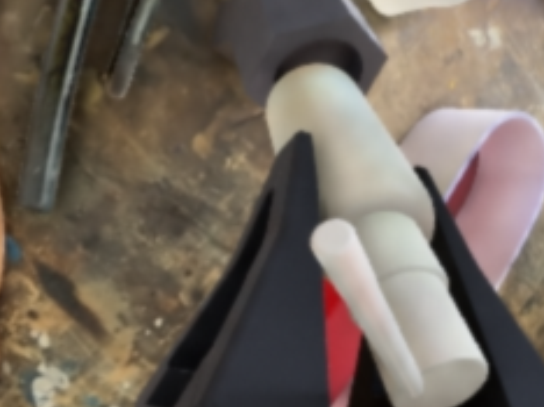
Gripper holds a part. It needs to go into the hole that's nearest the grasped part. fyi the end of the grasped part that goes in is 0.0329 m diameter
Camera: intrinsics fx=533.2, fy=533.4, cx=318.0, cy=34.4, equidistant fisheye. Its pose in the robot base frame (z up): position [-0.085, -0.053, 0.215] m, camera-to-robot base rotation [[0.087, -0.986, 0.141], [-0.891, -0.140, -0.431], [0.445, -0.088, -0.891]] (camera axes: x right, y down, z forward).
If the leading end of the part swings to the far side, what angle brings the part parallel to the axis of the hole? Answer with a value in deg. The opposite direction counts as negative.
-19
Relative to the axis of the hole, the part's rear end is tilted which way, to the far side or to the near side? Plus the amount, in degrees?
19 degrees to the near side
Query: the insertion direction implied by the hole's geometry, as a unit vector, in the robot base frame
[0.64, 0.00, -0.77]
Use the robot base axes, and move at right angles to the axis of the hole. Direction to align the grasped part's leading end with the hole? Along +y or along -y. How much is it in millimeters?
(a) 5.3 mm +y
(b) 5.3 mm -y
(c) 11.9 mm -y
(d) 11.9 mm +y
b
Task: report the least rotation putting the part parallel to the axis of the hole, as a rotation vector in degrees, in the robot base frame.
[9, -16, 7]
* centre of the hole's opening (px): (319, 76)
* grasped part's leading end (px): (313, 106)
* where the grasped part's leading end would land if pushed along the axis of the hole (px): (302, 82)
